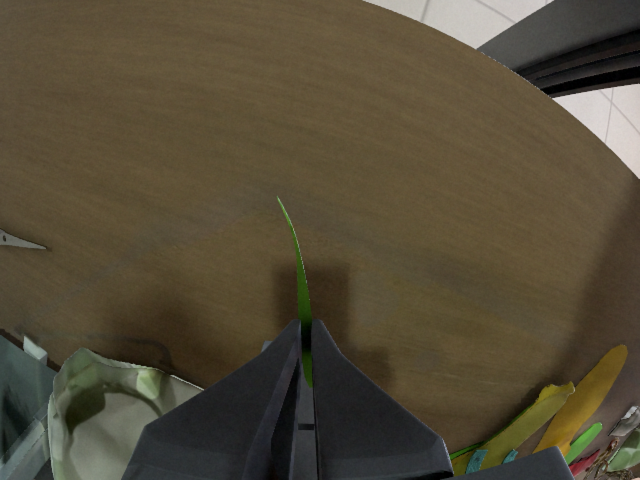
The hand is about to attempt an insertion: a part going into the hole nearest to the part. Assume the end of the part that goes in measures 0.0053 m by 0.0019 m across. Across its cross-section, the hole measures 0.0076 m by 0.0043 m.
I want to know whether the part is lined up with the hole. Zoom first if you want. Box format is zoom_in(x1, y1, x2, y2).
zoom_in(230, 320, 380, 470)
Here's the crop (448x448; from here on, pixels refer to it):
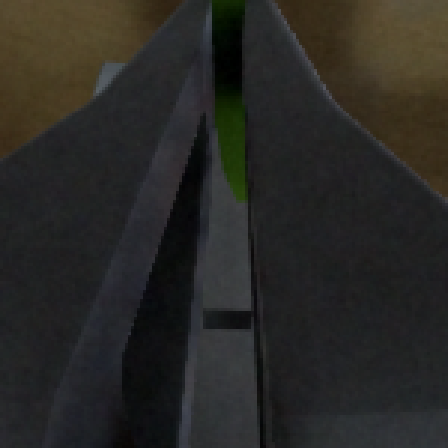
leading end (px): (243,197)
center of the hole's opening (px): (227,319)
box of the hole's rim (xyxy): [201, 308, 252, 329]
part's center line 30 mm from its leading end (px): (224,38)
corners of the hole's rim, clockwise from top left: (203,308), (252,310), (251,329), (201,328)
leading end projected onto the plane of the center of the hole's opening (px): (241,295)

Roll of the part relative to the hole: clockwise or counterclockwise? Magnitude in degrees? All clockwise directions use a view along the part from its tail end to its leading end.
Hard to tell from this view: probably between 15.0° clockwise and 14.0° counterclockwise. I'd look again from closer, or from another side.

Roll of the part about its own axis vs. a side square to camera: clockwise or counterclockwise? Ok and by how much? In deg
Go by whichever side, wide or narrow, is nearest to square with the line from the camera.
Unclear from this view: probably between 6.0° clockwise and 23.0° counterclockwise. A closer look or another angle would help.

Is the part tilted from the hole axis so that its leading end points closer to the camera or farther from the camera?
farther

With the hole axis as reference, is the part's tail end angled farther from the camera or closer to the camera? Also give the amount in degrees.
closer, 5.4°

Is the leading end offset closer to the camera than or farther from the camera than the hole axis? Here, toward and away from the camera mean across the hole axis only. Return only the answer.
farther

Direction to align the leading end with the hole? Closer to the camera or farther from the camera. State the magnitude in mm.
closer, 5.1 mm

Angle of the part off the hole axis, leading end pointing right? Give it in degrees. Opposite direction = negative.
5.5

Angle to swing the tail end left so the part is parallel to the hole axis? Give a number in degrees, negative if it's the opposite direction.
-5.5
